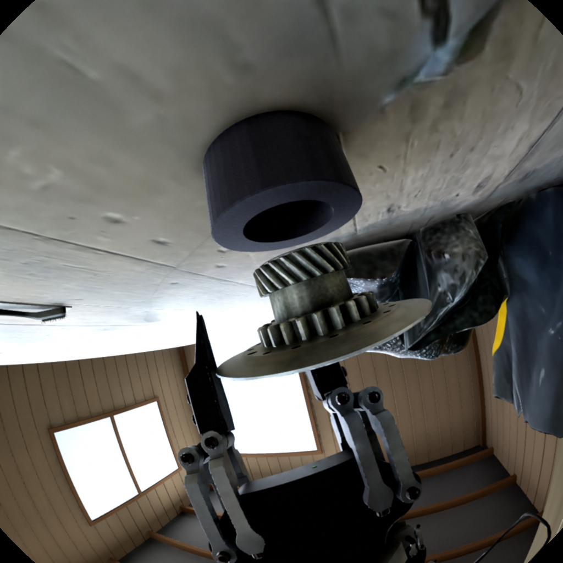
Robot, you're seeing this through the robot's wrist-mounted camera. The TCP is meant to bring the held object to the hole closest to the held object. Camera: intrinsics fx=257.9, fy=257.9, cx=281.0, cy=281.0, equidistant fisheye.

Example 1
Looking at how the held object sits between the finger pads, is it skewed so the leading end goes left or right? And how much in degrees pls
0°

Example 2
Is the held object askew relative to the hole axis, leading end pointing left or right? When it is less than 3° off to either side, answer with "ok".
Left

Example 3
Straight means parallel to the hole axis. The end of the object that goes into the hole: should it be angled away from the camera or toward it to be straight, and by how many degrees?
Away from the camera, 5°

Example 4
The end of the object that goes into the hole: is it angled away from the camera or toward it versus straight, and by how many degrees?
Toward the camera, 5°

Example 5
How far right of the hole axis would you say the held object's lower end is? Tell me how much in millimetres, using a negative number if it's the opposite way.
0

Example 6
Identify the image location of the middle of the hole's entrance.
(289, 224)

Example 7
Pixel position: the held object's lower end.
(297, 256)

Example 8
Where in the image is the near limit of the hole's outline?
(283, 203)

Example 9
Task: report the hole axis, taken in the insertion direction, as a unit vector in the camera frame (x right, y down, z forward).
[-0.23, -0.96, 0.18]

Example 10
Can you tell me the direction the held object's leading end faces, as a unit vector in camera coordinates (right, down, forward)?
[-0.31, -0.95, 0.10]

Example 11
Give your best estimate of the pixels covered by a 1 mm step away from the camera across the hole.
0.7

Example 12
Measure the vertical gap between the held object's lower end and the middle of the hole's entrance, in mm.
18 mm

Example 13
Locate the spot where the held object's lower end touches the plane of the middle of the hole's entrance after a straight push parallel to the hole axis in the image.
(288, 224)

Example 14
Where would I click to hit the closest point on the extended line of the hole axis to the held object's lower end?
(297, 256)

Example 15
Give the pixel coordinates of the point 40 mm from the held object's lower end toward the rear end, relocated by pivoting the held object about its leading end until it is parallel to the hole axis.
(317, 335)

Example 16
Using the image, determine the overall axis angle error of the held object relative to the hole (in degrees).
7°

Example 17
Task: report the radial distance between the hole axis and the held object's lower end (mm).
0 mm
